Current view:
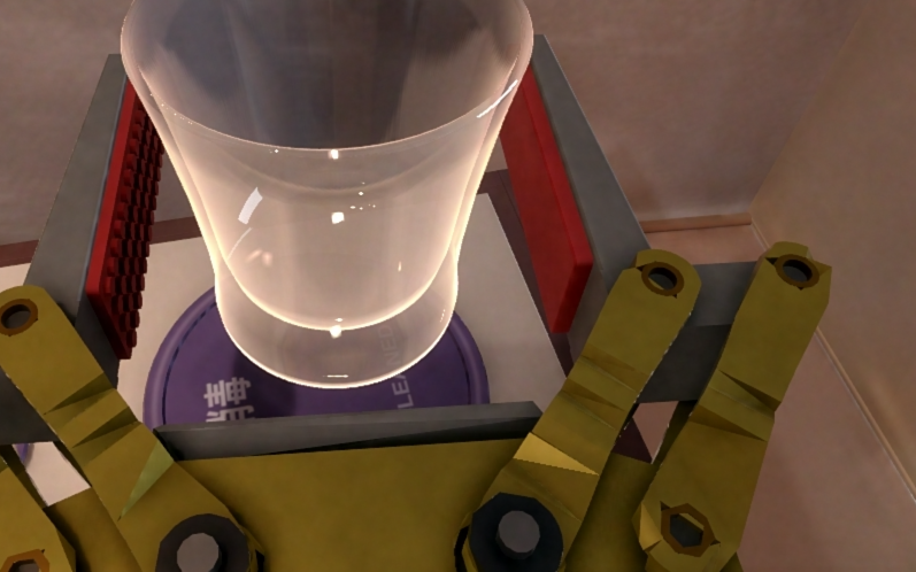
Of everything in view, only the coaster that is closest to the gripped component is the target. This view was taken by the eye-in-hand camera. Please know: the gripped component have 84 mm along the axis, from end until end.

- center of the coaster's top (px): (317,386)
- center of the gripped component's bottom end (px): (336,285)
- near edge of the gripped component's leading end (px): (342,390)
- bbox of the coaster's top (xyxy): [141, 253, 487, 567]
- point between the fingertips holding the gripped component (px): (329,68)
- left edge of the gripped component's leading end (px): (219,291)
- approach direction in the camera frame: [-0.01, 0.67, 0.74]
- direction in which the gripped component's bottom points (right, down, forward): [-0.01, 0.67, 0.74]
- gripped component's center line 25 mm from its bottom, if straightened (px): (335,223)
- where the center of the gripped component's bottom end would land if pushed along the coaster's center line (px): (337,316)
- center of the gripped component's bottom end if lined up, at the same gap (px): (316,356)
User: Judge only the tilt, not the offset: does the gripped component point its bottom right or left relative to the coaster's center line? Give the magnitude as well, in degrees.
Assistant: 0.3° right
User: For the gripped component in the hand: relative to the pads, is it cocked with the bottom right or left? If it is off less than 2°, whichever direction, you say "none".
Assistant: none
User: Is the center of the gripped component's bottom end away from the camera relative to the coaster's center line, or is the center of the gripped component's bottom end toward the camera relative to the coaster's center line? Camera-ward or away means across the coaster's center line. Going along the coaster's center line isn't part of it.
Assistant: away
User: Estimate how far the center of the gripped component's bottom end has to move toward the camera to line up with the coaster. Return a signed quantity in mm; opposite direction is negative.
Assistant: 21.4
